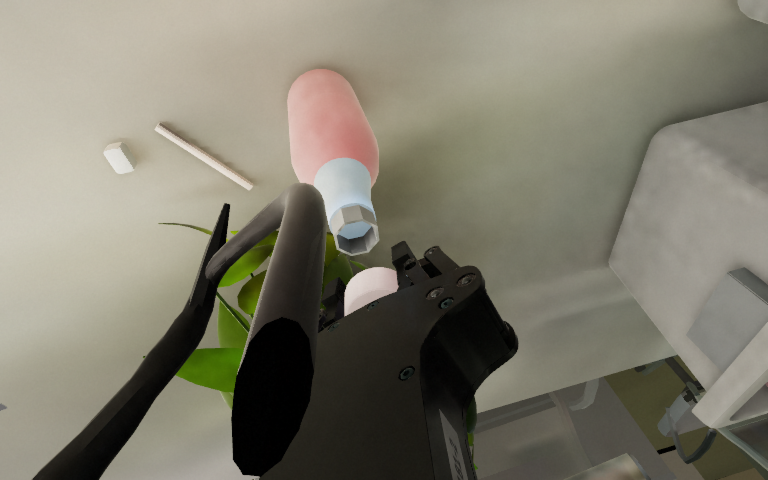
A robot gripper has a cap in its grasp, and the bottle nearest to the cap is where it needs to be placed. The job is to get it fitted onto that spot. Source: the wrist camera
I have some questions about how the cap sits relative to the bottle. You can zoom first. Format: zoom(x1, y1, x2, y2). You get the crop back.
zoom(270, 200, 450, 380)
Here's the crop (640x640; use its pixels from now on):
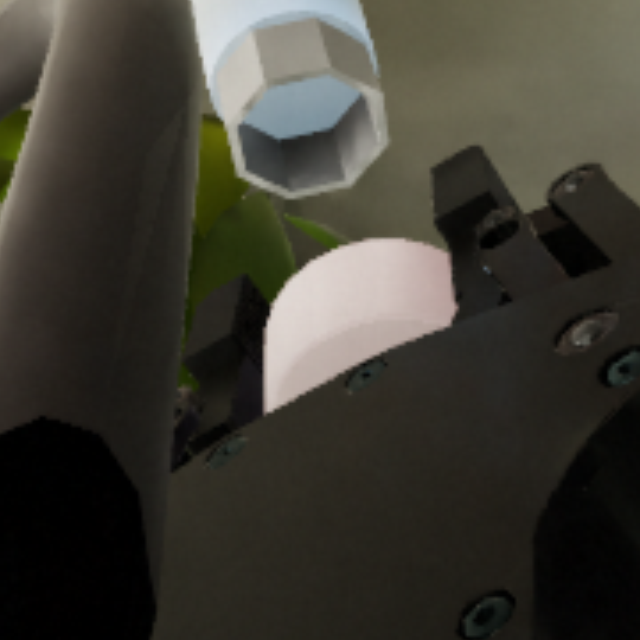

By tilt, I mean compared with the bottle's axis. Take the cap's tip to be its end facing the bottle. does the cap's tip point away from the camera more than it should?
yes

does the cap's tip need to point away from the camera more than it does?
no

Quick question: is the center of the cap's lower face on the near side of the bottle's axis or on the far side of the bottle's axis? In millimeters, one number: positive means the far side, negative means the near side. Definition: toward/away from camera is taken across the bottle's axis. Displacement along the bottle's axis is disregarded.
4.7

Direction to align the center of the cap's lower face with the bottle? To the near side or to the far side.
Near side
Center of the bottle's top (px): (309, 135)
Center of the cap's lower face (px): (382, 339)
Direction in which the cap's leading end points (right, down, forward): [-0.09, -0.46, 0.89]
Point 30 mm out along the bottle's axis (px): (347, 279)
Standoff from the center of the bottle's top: 37.3 mm
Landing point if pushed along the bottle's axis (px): (331, 154)
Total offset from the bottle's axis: 5.3 mm
